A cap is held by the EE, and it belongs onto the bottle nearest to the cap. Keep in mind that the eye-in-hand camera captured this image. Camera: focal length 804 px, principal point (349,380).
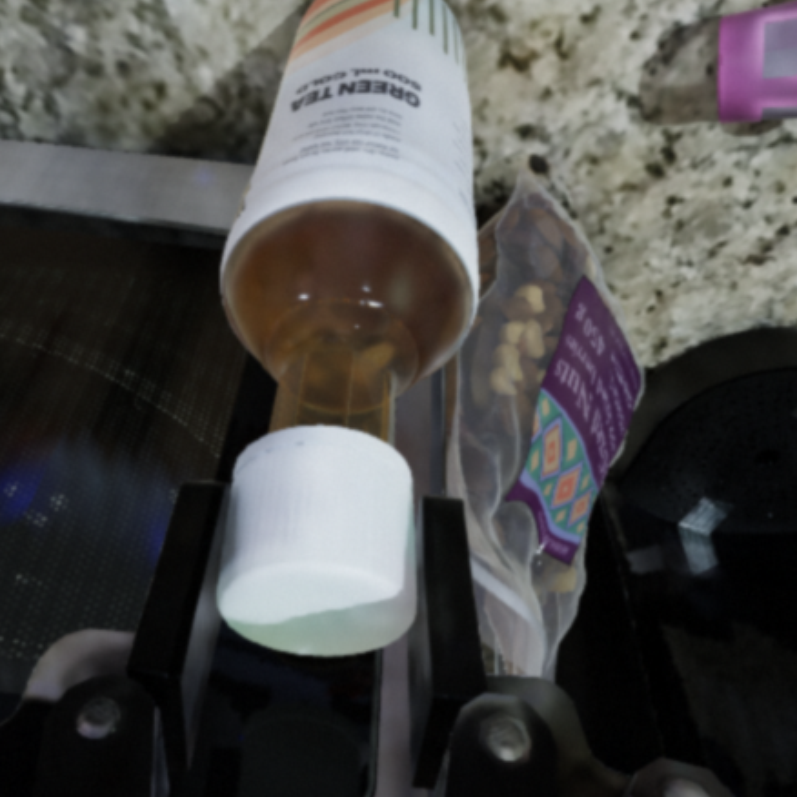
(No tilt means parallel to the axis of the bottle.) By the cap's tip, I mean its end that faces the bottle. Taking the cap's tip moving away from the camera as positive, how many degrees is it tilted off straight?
-5°
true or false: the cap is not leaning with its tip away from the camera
true
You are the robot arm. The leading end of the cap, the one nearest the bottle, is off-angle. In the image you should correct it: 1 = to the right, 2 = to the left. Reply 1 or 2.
1
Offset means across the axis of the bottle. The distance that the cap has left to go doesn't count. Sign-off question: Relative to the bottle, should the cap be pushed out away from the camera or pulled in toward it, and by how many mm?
Out away from the camera, 15.8 mm
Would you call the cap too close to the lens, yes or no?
Yes
